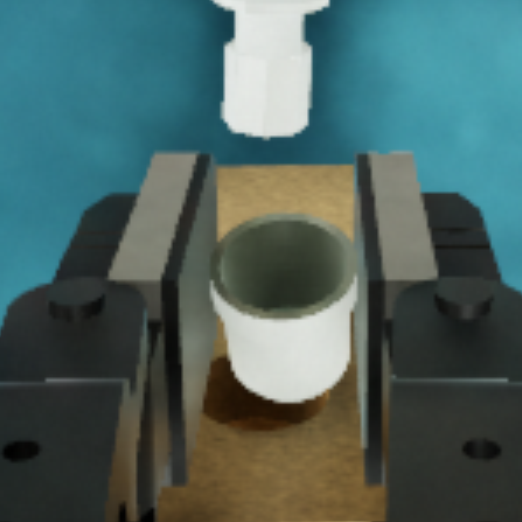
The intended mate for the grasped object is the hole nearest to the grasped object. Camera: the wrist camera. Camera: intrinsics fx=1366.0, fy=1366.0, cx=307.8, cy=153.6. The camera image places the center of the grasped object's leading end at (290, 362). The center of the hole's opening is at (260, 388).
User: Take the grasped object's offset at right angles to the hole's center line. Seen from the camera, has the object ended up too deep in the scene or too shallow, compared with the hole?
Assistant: Too deep

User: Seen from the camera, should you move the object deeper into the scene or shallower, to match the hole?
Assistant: Shallower

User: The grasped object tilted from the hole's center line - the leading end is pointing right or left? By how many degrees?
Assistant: 4 degrees right

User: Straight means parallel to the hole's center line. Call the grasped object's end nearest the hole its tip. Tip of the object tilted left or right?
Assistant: Right

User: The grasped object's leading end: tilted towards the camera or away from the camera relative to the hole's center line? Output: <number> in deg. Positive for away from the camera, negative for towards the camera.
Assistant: 17

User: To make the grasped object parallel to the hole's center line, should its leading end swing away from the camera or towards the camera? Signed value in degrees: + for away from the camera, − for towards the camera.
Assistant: -17

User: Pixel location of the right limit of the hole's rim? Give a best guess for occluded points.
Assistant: (331, 390)

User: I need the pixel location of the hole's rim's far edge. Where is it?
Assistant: (261, 350)

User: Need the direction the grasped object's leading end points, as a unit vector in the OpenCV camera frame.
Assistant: [0.04, 0.75, 0.65]

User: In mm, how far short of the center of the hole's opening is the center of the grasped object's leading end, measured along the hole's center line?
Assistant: 2 mm

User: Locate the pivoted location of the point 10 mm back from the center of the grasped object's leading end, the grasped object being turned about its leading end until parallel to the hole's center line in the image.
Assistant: (292, 289)

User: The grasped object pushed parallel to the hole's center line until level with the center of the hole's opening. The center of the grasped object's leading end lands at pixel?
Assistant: (290, 376)
